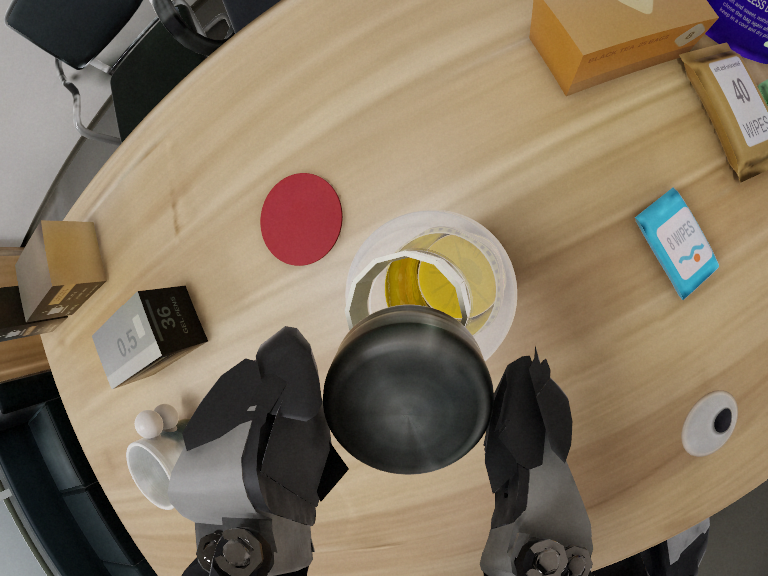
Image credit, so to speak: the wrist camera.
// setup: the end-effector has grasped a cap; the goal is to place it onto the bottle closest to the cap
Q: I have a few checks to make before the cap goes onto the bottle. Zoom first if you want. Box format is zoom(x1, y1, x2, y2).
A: zoom(240, 110, 630, 500)
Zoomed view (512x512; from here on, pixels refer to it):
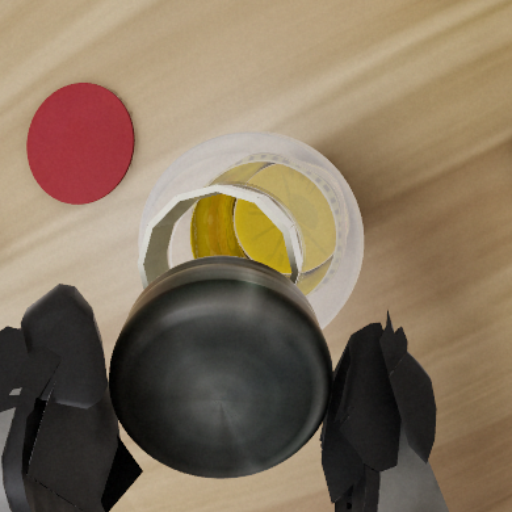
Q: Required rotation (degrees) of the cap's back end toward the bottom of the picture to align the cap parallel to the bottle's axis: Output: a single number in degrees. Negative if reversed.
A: -7.5
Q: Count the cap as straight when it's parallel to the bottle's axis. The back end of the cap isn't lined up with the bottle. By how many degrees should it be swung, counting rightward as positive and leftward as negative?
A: -11.8°
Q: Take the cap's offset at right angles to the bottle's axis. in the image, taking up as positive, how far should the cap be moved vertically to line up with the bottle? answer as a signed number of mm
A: +16.4 mm
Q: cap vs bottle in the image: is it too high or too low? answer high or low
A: low
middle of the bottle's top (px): (214, 268)
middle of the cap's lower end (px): (221, 350)
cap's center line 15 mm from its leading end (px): (220, 386)
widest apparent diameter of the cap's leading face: 197 px
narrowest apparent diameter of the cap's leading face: 175 px
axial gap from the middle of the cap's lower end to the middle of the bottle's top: 5.7 mm
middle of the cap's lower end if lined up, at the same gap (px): (208, 272)
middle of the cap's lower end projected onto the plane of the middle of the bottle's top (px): (227, 342)
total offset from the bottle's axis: 16.6 mm
